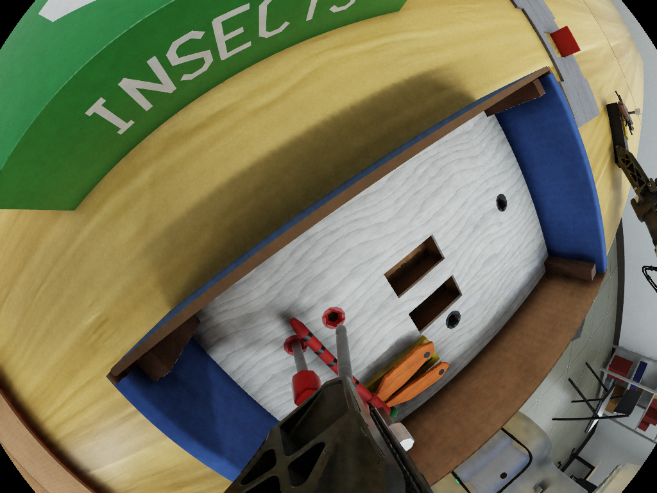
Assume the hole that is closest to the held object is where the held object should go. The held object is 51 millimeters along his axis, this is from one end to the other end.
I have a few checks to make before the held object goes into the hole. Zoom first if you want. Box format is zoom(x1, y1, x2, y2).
zoom(280, 260, 400, 380)
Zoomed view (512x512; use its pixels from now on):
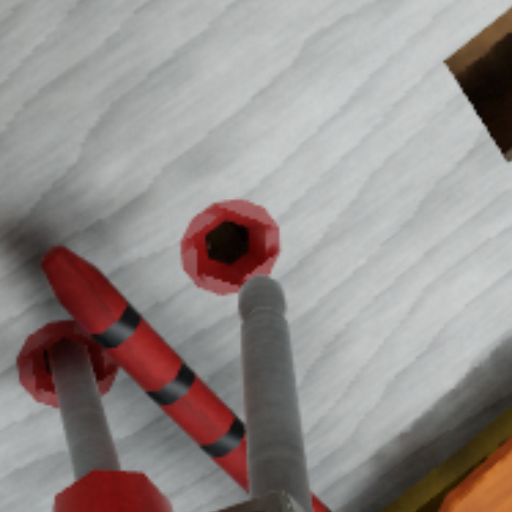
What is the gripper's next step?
Tilt the held object's back end 12° right and 8° toward the top of the picture, pivoting on its leading end. Move the held object 0.7 mm right and 1.9 mm toward the bottom of the picture. Then guide it straight in.
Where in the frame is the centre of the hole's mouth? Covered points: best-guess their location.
(231, 248)
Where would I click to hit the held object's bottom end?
(260, 281)
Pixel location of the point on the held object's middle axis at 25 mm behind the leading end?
(277, 464)
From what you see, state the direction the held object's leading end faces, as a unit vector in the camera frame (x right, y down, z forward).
[-0.01, -0.23, 0.97]
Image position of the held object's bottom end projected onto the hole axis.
(267, 300)
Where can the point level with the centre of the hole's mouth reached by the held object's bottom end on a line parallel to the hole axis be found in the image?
(224, 230)
